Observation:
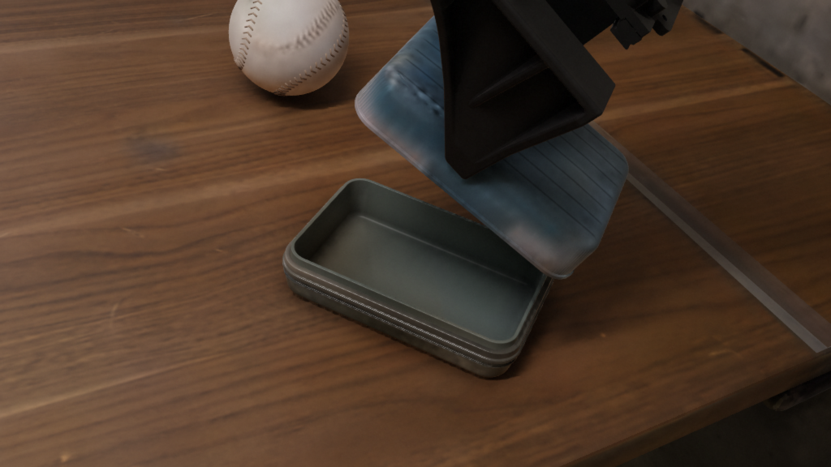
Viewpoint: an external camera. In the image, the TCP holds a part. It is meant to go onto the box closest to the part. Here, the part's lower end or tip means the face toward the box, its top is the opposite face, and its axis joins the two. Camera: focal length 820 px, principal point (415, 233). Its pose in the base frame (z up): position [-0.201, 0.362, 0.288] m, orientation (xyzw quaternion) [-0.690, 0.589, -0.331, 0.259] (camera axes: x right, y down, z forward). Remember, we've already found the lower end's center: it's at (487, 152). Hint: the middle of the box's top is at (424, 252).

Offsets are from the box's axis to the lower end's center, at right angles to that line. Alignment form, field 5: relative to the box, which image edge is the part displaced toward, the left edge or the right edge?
Right edge
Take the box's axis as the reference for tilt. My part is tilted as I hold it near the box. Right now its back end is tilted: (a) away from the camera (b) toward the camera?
b
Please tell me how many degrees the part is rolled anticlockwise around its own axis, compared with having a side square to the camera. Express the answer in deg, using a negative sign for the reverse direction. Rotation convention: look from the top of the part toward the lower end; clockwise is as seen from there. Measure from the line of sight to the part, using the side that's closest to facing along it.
6
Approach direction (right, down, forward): [-0.15, 0.75, 0.65]
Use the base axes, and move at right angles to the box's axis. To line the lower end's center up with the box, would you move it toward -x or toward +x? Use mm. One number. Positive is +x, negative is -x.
-9.9
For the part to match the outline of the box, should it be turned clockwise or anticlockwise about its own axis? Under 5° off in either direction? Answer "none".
none
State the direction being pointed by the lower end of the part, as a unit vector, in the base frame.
[0.17, 0.38, -0.91]
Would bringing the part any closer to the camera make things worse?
No
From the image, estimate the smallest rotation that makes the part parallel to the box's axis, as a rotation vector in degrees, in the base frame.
[-22, 10, 0]
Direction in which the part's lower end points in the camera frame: [-0.49, 0.51, 0.71]
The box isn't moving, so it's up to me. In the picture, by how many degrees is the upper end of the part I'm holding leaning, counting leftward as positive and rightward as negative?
-23°
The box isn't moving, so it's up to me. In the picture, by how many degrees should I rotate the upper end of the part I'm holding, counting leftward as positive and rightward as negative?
23°
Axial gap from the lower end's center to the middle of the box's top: 56.9 mm
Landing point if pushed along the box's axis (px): (463, 246)
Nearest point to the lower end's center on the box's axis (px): (445, 157)
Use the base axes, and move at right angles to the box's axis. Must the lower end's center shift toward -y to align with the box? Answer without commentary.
No
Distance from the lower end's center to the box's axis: 21.1 mm
